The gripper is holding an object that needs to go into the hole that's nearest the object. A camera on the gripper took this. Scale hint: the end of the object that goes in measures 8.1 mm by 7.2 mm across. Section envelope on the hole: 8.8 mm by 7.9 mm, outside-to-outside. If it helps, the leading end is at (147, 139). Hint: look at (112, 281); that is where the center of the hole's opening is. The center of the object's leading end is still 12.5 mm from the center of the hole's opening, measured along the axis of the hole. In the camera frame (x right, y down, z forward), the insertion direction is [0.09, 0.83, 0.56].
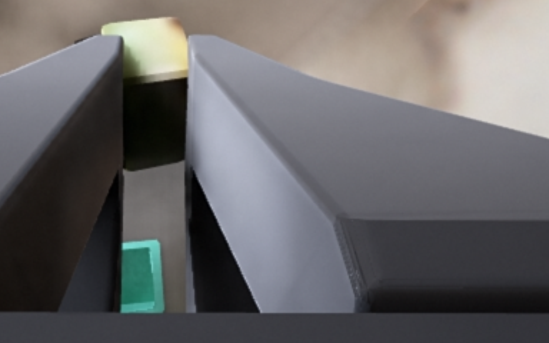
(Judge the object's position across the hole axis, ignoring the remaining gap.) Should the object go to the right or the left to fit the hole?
It should go to the left.
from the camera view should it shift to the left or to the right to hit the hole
to the left
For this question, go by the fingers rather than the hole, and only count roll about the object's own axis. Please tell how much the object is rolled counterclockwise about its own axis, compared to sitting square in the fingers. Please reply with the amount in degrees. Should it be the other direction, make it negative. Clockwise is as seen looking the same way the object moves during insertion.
+12.3
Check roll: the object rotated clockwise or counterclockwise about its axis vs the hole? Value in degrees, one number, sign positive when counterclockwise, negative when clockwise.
+9.0
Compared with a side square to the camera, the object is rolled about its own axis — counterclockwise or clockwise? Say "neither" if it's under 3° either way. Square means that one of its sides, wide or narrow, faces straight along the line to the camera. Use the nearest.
counterclockwise
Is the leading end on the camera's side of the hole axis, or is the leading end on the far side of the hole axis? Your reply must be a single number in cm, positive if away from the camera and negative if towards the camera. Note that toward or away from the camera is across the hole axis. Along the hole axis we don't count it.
+0.55
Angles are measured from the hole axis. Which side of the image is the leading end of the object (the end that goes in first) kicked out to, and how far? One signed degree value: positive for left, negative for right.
4.6°
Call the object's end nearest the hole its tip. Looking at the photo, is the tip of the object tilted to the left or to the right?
To the left.
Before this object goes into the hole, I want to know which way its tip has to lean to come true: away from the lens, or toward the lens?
Toward the lens
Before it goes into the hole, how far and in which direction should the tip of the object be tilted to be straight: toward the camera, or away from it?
11.2° toward the camera
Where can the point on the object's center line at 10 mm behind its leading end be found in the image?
(147, 66)
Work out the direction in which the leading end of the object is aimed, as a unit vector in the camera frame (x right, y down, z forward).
[-0.02, 0.71, 0.70]
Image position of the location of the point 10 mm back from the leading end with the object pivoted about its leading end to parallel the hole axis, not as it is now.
(136, 54)
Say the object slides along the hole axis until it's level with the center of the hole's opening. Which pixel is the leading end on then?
(159, 235)
